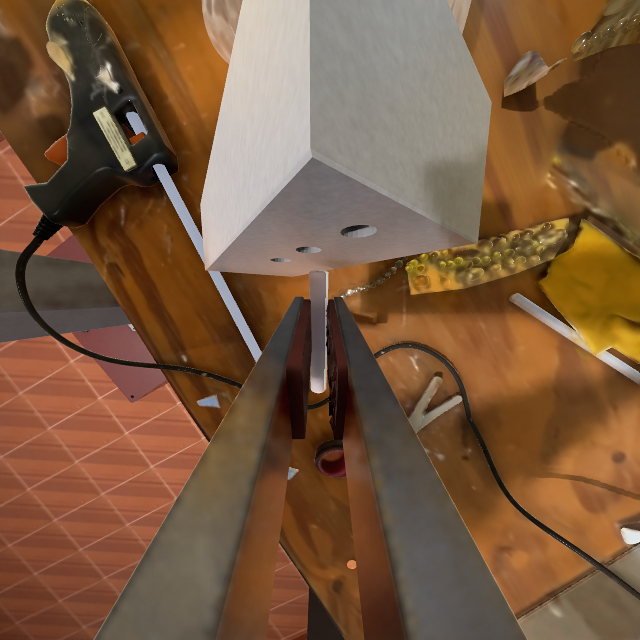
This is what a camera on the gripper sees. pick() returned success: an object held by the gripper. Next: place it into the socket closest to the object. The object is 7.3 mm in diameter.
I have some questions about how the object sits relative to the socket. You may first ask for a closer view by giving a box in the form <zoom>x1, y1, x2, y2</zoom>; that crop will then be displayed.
<zoom>260, 240, 380, 360</zoom>
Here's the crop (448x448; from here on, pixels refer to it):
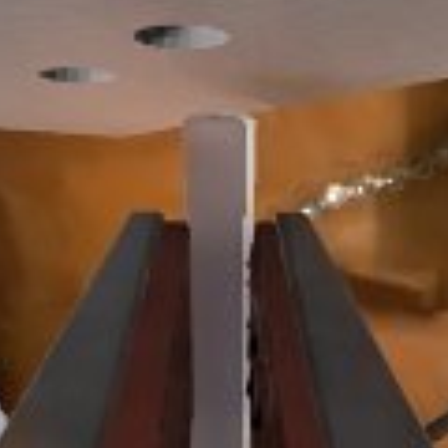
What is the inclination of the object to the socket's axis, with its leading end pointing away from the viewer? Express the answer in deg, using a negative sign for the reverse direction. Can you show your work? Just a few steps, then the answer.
If it were straight, the object would be seen about 82° from end-on
It's seen about 94° from end-on
Its back end leans 94 - 82 = 12° away from the viewer, so its leading end points toward the viewer
=> -12
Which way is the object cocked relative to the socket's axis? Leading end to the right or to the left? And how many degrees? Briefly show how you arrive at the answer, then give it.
Leading end at (219, 116)
30 mm back along its center line: (218, 385)
If it were straight, that would be at (219, 406)
The difference has a component of 0.9 px to the right
At about 9.07 px/mm, that's 0.9 / 9.07 = 0.1 mm
Its back end leans asin(0.1 / 30) = 0° that way
=> 0 degrees
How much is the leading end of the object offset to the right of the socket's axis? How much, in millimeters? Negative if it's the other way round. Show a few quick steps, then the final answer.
Leading end at (219, 116), socket at (181, 37)
Gap along the axis ≈ 6.8 mm
Pushed straight in, it lands at (219, 45)
Its miss has a component of 37.5 px to the right
Scale that way ≈ 10.28 px/mm
Offset = 37.5 / 10.28 = 3.6 mm
=> 3.6
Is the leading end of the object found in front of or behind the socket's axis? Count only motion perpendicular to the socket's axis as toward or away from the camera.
behind
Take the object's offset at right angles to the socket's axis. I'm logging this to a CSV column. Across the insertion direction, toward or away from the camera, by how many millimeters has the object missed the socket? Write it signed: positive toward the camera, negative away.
-3.1
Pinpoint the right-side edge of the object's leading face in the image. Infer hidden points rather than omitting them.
(255, 116)
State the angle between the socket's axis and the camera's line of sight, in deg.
77 degrees
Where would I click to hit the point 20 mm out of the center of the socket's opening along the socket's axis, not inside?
(183, 248)
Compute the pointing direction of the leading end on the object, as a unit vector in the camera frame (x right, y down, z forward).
[0.00, -0.95, -0.32]
